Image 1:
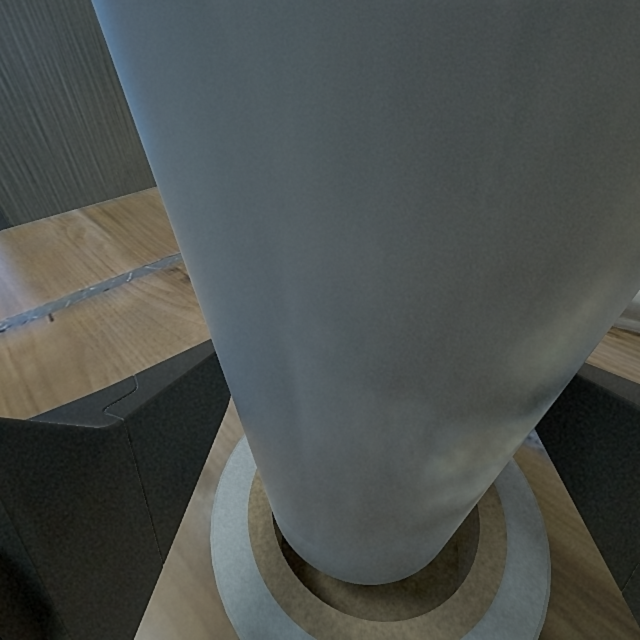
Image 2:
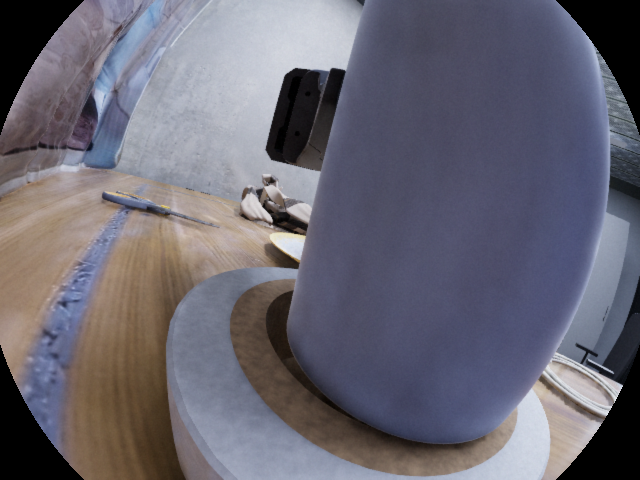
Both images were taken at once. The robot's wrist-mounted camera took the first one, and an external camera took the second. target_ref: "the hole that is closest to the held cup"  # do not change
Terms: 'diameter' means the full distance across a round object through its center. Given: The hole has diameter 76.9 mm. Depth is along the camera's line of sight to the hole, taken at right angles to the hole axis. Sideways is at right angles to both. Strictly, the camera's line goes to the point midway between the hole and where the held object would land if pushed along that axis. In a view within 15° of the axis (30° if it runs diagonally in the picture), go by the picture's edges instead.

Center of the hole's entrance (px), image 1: (372, 495)
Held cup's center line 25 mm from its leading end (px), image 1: (365, 442)
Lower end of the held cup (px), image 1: (360, 478)
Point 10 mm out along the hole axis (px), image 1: (374, 482)
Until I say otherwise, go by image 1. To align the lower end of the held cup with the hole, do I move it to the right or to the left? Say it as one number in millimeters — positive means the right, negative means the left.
5
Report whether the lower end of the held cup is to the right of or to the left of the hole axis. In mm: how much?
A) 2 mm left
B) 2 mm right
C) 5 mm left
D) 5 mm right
C
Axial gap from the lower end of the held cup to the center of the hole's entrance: 1 mm
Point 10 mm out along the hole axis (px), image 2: (402, 312)
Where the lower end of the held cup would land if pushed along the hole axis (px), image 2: (404, 352)
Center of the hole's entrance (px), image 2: (389, 340)
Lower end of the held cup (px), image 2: (406, 350)
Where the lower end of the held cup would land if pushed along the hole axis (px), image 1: (360, 480)
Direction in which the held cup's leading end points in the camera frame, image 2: [-0.29, 0.95, 0.12]
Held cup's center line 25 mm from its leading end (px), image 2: (440, 271)
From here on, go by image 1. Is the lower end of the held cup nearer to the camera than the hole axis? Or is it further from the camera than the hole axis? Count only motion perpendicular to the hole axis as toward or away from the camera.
Further
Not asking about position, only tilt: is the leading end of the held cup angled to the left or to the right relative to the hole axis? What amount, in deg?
1.4° left
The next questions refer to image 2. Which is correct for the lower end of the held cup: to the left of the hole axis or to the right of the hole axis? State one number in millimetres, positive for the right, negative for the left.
6
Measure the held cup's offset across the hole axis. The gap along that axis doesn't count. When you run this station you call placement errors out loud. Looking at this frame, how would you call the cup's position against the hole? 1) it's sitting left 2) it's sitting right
2
